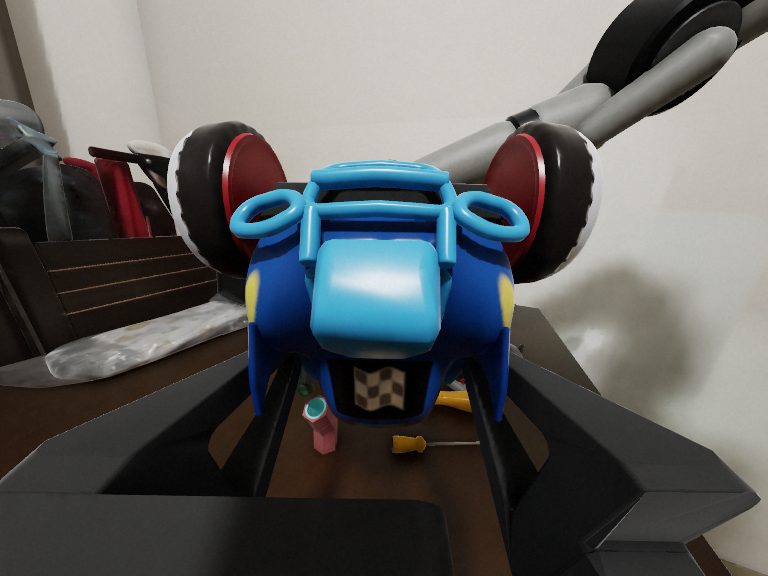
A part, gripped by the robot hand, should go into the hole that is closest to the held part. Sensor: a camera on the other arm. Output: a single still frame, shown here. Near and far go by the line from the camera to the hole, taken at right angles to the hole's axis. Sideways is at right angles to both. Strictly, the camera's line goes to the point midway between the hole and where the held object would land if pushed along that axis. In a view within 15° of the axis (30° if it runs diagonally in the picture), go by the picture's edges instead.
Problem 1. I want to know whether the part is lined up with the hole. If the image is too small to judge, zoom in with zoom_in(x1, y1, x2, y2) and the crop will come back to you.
zoom_in(270, 360, 370, 460)
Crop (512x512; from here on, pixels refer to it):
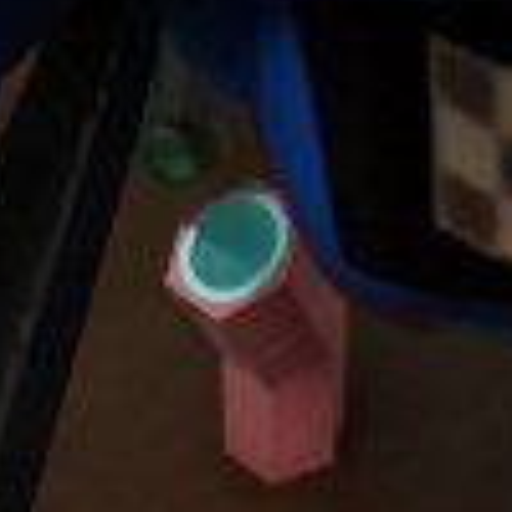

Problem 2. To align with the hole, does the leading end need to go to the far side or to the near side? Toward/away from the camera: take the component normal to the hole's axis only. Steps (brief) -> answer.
Leading end at (186, 153), hole at (233, 244)
Gap along the axis ≈ 24.3 mm
Pushed straight in, it lands at (224, 211)
Its miss has a component of 31.1 px to the far side
Scale that way ≈ 4.62 px/mm
Offset = 31.1 / 4.62 = 6.7 mm
Answer: near side
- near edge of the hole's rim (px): (256, 278)
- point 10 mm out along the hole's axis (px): (218, 221)
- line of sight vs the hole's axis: 30°
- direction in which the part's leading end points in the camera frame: [0.08, 0.75, 0.66]
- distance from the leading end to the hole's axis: 7.0 mm
